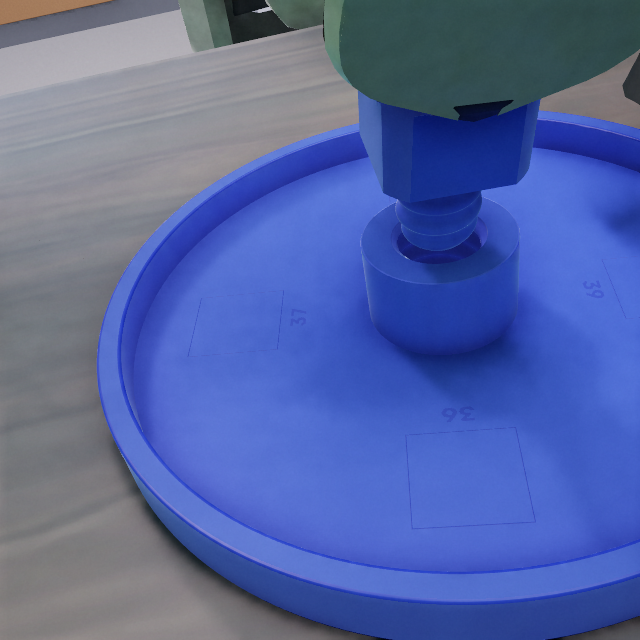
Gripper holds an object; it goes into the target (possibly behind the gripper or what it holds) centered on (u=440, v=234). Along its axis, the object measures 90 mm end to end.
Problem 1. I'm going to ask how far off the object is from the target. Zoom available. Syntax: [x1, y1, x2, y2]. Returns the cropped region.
[290, 80, 570, 360]
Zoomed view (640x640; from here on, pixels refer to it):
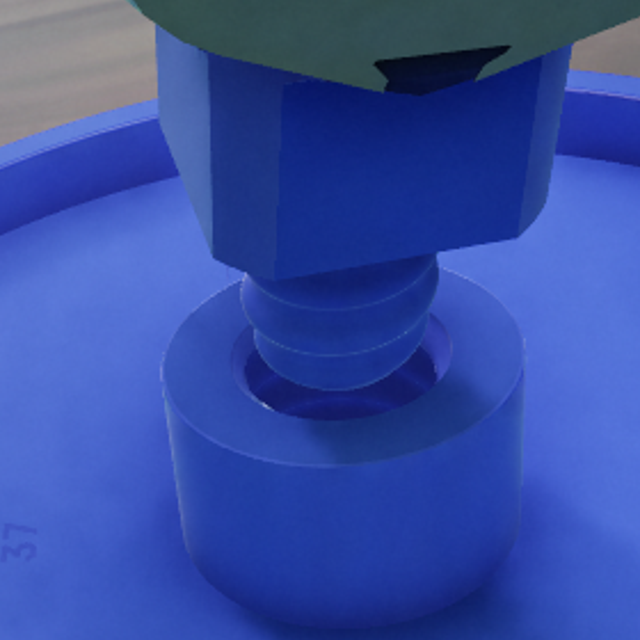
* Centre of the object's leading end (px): (331, 347)
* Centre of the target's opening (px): (343, 352)
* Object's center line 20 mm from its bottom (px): (339, 208)
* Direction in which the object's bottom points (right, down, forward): [0.07, 0.68, 0.73]
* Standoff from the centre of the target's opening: 4 mm
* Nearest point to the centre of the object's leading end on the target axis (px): (341, 326)
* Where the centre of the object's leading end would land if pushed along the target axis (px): (332, 374)
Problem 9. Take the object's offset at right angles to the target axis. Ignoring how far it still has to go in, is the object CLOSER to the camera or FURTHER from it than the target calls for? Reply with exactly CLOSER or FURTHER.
CLOSER
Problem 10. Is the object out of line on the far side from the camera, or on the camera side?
On the camera side, 4 mm.
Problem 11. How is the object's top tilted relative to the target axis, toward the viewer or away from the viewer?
Toward
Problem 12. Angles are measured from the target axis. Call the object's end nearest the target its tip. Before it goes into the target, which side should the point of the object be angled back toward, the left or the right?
It should be angled back toward the right.
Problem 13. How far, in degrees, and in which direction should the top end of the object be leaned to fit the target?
5.1° to the left
